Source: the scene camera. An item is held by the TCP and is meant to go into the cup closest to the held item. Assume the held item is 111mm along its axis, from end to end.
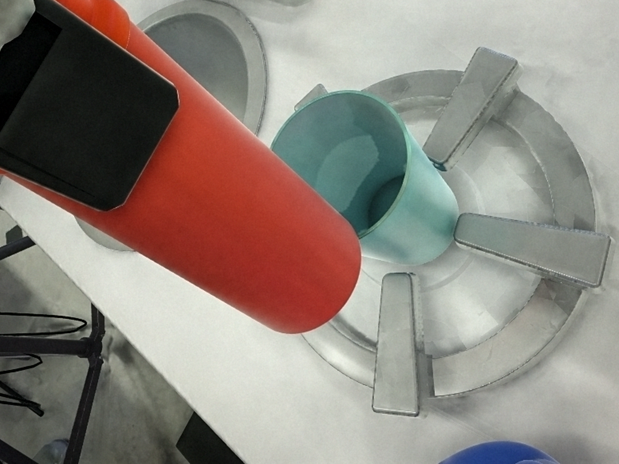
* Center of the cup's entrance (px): (331, 165)
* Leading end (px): (304, 269)
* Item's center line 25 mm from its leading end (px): (249, 229)
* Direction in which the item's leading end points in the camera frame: [0.54, 0.52, 0.66]
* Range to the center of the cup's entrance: 16.6 cm
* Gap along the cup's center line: 9 mm
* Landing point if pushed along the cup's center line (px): (321, 275)
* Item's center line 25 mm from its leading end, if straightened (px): (249, 252)
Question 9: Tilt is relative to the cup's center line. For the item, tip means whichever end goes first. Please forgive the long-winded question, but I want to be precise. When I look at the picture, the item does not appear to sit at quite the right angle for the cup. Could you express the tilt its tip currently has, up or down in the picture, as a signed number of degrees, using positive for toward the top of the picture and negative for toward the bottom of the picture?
-11°
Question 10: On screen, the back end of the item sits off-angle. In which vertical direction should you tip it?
Down
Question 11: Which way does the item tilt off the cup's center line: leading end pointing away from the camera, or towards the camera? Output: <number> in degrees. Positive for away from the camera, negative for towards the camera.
-8
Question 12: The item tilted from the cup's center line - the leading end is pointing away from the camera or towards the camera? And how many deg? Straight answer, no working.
8° towards
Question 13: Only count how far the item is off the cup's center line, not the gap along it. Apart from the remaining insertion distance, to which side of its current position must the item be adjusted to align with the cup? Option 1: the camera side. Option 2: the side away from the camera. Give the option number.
2
